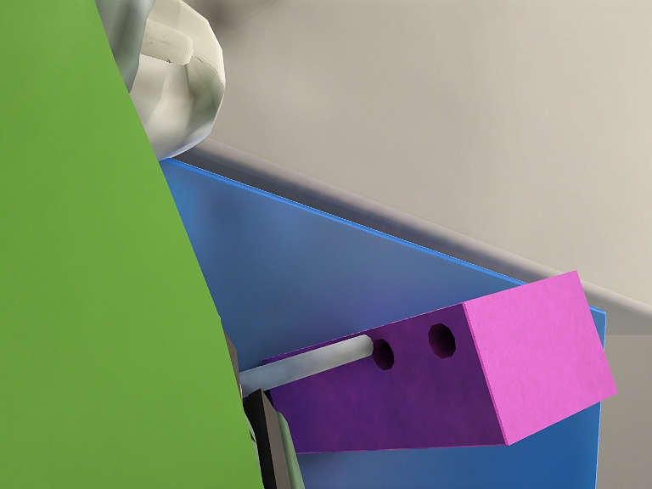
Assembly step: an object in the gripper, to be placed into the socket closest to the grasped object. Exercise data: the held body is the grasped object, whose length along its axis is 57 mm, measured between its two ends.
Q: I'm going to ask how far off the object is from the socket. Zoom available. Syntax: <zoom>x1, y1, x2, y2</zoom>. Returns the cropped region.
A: <zoom>280, 270, 450, 440</zoom>
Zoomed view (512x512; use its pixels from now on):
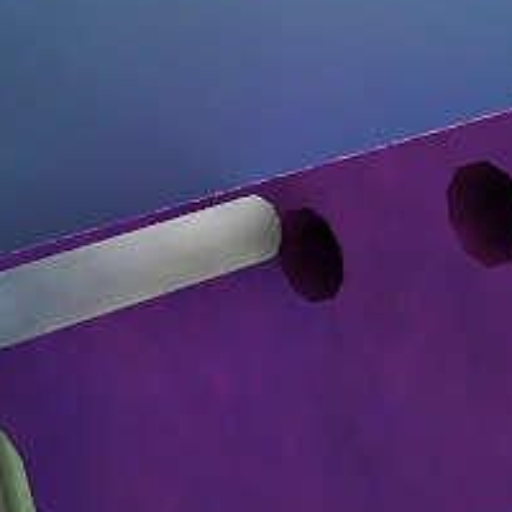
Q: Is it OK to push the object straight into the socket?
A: Not yet. Move the object 3.6 mm toward the bottom of the picture and 3.2 mm nearer to the camera. Then guide it straight in.
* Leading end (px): (265, 225)
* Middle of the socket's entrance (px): (309, 255)
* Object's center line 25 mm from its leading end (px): (26, 300)
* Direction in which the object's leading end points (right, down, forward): [0.82, -0.16, 0.56]
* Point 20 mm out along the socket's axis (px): (124, 314)
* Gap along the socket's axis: 1.2 mm
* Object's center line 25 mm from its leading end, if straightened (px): (29, 296)
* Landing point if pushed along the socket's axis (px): (276, 221)
